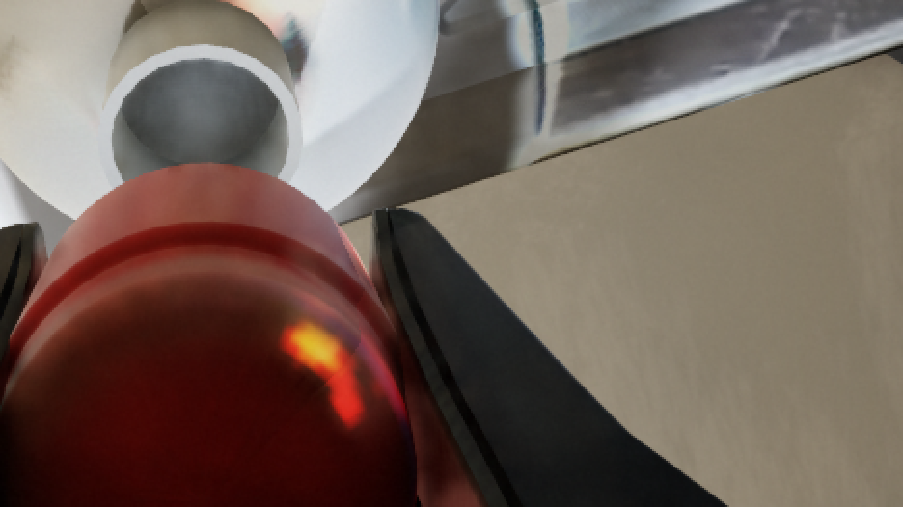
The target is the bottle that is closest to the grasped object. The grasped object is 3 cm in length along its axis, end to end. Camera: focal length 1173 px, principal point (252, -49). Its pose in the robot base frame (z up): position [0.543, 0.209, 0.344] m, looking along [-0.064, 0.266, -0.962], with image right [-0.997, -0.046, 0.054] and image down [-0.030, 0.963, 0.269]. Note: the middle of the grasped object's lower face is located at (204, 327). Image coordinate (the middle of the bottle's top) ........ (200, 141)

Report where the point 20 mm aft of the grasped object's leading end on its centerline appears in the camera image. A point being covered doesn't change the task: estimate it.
(204, 428)

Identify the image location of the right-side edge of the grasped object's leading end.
(372, 321)

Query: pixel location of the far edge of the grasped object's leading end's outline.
(208, 495)

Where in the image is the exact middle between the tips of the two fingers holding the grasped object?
(203, 285)

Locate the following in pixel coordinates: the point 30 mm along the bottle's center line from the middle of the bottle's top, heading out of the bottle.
(204, 291)

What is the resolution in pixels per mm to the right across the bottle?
9.2

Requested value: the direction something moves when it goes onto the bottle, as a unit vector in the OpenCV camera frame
[-0.05, -0.27, 0.96]

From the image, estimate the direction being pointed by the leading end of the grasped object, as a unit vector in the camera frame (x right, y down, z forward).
[-0.04, -0.01, 1.00]

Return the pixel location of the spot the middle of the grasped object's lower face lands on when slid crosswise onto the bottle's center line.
(205, 309)

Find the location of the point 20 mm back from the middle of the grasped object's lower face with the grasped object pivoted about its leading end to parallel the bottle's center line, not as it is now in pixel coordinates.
(209, 501)

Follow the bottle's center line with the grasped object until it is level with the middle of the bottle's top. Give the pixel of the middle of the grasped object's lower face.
(200, 156)

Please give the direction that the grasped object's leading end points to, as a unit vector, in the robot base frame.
[-0.02, 0.26, -0.97]

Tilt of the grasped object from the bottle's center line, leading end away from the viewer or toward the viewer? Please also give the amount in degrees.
15.0 degrees away

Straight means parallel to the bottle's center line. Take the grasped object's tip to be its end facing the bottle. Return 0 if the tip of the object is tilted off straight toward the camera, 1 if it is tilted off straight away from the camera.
1

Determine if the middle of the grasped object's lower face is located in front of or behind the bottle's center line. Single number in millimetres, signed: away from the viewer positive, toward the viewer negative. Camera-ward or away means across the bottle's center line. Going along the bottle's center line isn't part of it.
1.8

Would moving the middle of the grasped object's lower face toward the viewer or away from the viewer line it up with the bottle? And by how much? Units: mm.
1.8 mm toward

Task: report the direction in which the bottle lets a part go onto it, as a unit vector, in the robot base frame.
[0.00, 0.00, -1.00]
